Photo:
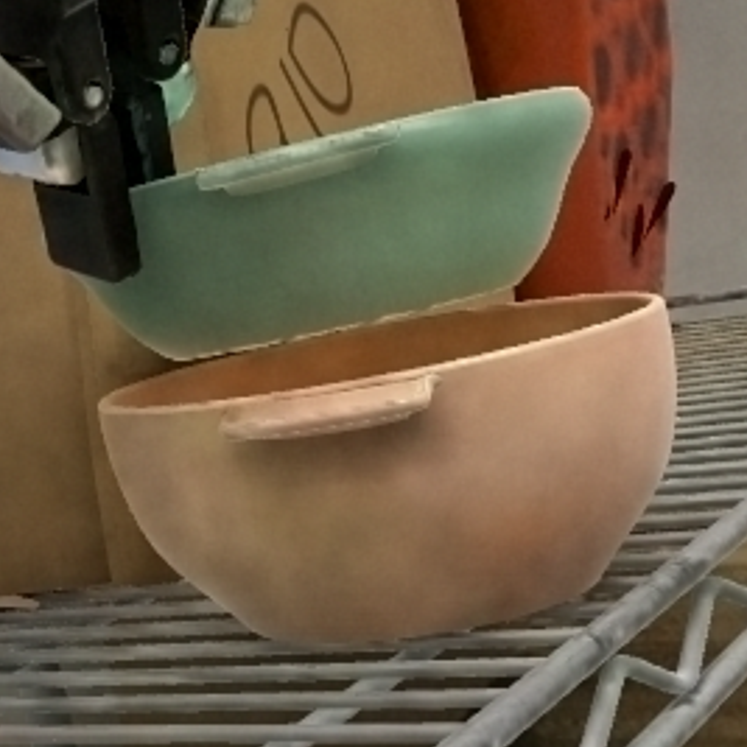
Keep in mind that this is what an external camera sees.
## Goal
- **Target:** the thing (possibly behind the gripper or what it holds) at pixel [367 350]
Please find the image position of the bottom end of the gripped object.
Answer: [342, 323]
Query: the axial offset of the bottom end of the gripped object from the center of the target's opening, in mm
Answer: 6 mm
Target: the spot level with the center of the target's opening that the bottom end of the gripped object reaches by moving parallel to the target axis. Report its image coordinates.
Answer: [348, 349]
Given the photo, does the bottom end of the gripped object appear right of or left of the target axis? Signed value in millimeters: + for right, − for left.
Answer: -4
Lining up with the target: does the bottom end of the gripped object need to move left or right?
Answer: right
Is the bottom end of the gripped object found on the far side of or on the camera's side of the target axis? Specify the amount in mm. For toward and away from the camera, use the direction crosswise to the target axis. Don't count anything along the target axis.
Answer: Hard to tell from this view: probably between 6 mm to the far side and 33 mm to the far side. I'd look again from closer, or from another side.
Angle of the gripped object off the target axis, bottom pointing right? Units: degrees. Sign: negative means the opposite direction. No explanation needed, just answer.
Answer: 2
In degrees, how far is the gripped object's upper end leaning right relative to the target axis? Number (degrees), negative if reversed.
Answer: -2
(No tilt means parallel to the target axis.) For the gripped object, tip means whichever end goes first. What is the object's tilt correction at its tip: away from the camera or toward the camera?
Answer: The tip needs 3° away from the camera.
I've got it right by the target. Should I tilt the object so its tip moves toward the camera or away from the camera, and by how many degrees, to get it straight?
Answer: Tip away from the camera, 3°
